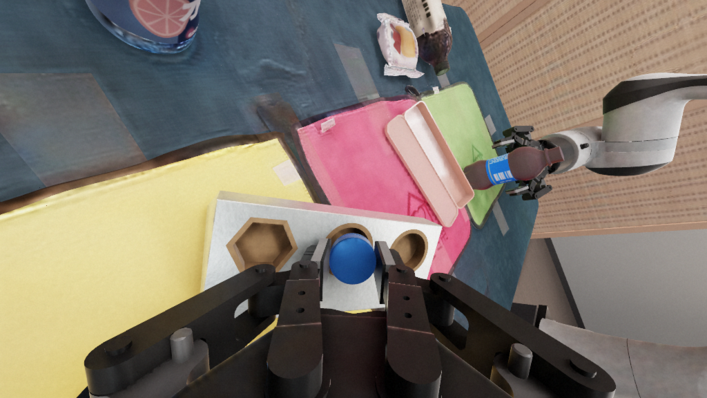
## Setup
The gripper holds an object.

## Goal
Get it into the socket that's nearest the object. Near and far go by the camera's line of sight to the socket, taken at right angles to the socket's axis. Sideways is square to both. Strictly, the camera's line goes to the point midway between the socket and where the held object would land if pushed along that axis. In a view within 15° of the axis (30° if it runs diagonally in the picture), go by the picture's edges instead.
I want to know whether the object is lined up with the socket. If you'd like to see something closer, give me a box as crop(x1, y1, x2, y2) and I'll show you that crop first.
crop(290, 200, 390, 300)
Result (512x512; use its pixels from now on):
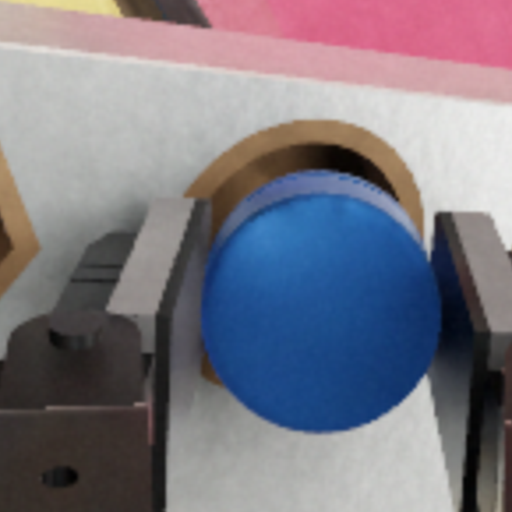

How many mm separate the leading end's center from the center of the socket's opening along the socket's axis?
8.2 mm

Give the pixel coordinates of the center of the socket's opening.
[297, 259]

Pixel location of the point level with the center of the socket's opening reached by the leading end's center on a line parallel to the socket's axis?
[293, 256]

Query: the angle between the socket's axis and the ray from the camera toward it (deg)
35.3

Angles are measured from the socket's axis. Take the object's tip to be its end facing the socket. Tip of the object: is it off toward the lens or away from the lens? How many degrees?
Away from the lens, 27.3°

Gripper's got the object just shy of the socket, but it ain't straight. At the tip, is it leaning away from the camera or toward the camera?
Away

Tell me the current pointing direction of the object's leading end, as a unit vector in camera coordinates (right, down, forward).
[-0.01, 0.01, 1.00]

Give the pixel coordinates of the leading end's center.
[318, 282]

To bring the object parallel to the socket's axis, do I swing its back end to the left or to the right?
Right

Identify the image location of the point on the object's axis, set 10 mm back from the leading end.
[318, 301]
